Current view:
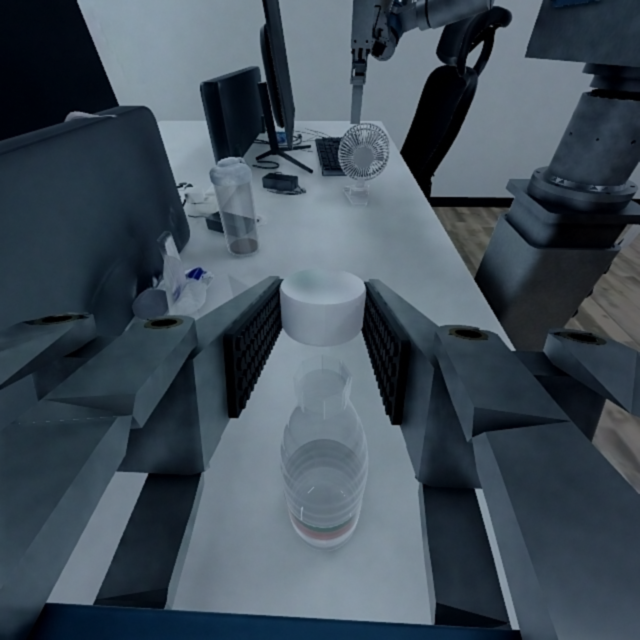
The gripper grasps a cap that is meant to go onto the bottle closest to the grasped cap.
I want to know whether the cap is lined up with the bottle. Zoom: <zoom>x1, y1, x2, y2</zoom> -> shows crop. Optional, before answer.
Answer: <zoom>250, 250, 420, 420</zoom>
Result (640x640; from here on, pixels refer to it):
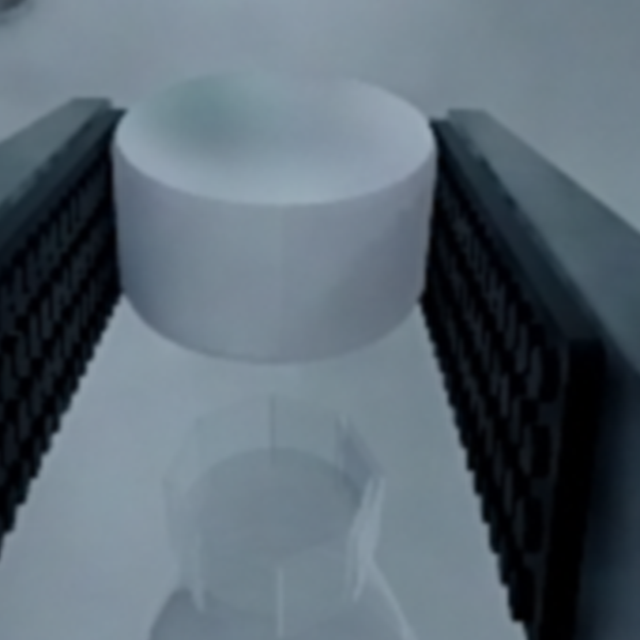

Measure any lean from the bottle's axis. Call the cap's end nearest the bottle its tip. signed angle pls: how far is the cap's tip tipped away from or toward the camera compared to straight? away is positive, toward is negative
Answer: -11°

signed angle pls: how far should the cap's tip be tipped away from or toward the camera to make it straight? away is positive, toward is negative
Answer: +11°

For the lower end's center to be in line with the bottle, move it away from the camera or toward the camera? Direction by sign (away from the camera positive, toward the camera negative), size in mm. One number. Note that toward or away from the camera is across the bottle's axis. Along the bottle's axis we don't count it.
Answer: -3.0
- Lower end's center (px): (271, 282)
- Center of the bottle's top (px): (272, 475)
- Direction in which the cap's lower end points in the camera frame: [-0.02, 0.86, 0.52]
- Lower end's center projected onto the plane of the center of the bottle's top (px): (271, 457)
